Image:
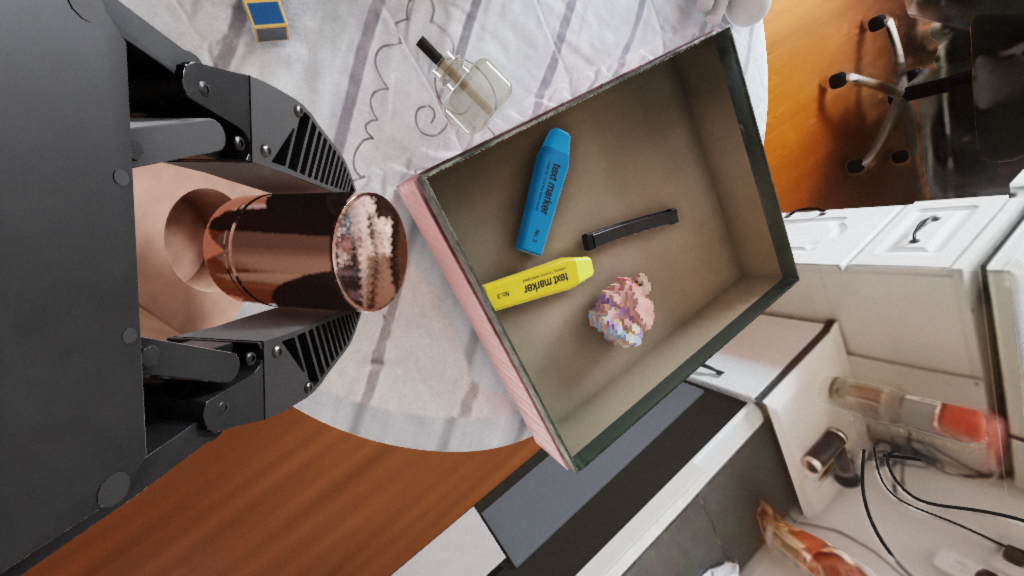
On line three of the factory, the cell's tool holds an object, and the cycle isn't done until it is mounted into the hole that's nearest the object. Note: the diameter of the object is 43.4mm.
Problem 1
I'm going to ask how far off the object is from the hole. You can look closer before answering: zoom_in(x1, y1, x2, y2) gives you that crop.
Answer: zoom_in(0, 0, 560, 560)
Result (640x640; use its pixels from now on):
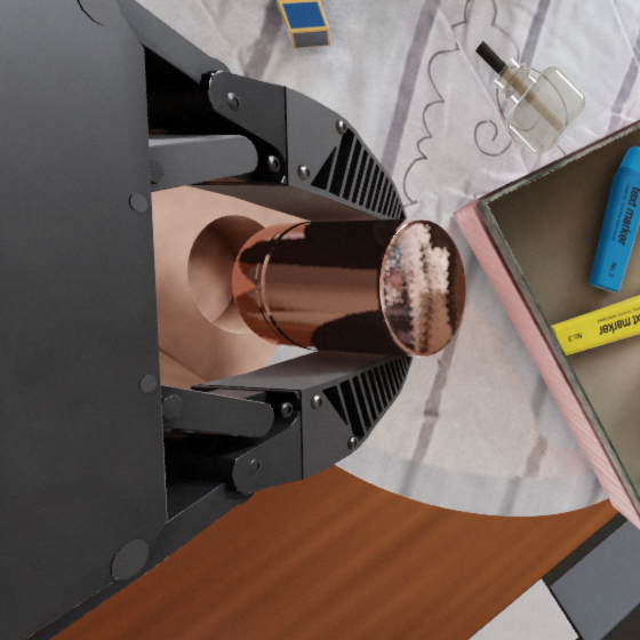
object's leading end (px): (291, 286)
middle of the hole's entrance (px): (242, 275)
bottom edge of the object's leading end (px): (292, 347)
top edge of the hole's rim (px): (242, 215)
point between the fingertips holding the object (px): (380, 287)
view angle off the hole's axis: 47 degrees
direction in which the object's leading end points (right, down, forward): [-0.95, -0.04, 0.32]
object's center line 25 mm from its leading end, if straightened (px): (358, 289)
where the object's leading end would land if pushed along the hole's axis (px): (210, 282)
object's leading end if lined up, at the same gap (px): (318, 278)

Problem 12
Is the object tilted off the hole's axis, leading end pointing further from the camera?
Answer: yes

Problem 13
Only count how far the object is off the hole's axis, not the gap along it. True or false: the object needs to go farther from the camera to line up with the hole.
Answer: True

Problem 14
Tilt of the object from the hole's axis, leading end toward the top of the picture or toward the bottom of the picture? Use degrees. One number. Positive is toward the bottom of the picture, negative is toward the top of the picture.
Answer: 1

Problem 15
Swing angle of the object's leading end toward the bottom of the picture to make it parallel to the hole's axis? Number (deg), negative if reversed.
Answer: -1
